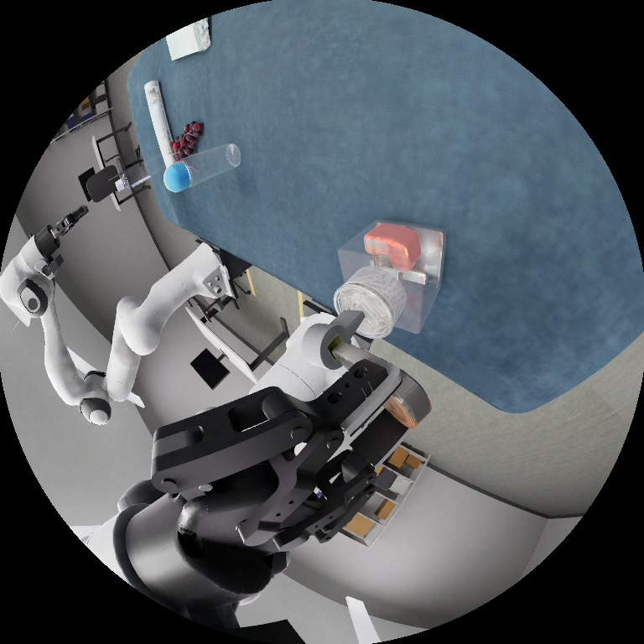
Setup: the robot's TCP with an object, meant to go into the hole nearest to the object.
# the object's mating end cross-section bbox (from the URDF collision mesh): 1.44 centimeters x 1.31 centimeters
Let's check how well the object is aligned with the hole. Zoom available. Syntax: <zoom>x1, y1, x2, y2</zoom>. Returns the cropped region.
<zoom>290, 300, 390, 400</zoom>
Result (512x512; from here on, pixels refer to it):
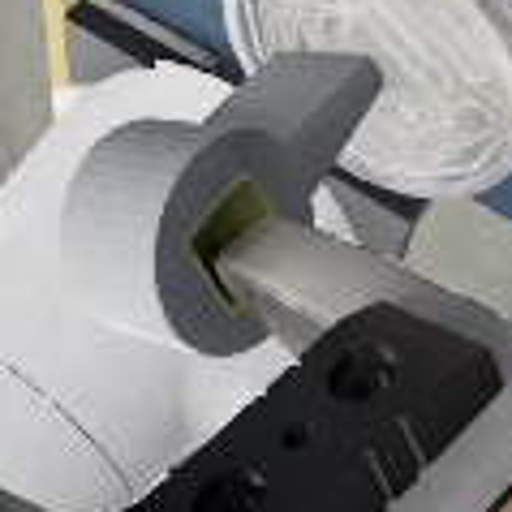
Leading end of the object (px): [246, 244]
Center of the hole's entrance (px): [239, 244]
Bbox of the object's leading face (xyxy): [209, 211, 280, 278]
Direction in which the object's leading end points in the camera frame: [-0.43, -0.29, 0.86]
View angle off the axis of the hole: 47°
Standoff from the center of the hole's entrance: 3.4 mm
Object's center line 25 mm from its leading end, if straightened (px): [379, 271]
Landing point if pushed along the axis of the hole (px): [229, 241]
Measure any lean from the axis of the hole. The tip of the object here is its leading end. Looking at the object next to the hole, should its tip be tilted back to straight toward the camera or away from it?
Its tip should be tilted back toward the camera.
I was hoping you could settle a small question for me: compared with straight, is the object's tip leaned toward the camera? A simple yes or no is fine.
No
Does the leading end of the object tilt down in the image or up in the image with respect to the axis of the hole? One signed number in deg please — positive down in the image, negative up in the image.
-16
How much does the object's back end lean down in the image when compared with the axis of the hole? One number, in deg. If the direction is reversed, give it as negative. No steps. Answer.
+16
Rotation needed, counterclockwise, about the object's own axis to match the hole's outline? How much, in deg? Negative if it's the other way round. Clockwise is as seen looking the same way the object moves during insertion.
0
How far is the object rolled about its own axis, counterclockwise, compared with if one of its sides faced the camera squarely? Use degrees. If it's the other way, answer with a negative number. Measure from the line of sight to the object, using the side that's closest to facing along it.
-18
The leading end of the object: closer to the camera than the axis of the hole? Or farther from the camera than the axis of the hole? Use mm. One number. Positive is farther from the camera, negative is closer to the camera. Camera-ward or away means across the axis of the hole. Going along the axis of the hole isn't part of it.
-2.4
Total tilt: 20°
